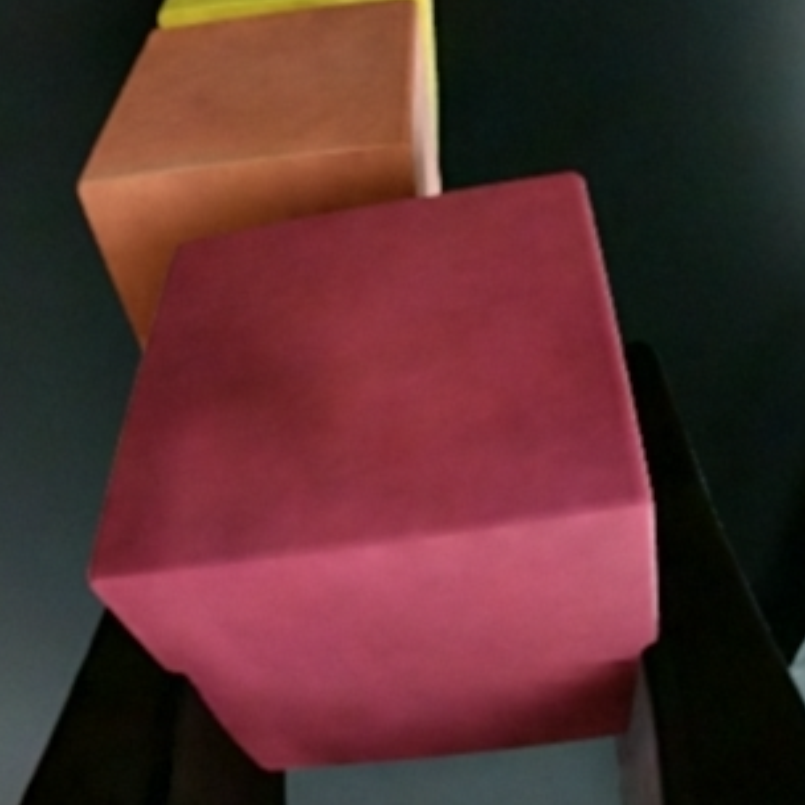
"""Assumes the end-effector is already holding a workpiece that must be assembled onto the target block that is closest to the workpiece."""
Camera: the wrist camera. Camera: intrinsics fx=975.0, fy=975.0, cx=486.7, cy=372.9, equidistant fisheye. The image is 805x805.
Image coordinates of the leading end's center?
(412, 343)

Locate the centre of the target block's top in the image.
(271, 297)

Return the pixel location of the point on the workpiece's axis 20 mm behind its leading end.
(411, 514)

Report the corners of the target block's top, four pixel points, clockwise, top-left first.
(69, 185), (413, 142), (448, 394), (168, 417)

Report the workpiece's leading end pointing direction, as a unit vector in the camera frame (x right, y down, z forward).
[-0.05, -0.72, 0.69]

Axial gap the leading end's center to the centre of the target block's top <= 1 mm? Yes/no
no

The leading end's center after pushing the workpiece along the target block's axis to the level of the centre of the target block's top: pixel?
(412, 268)

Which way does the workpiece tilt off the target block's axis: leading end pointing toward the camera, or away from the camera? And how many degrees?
0.2 degrees away

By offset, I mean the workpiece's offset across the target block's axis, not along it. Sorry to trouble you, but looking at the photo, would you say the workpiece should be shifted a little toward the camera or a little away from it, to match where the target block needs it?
away

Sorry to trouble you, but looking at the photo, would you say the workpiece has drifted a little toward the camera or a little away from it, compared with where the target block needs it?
toward

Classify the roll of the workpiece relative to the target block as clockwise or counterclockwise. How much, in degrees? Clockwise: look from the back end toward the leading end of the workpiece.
5.8 degrees counterclockwise

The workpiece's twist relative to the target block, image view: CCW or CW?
CCW

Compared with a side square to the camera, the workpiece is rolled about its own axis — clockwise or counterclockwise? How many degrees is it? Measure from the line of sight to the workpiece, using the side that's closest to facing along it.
13.1 degrees counterclockwise

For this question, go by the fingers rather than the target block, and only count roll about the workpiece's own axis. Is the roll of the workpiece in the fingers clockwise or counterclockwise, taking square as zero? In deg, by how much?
6.1 degrees counterclockwise

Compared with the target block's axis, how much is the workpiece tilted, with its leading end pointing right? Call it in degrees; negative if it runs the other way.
0.5
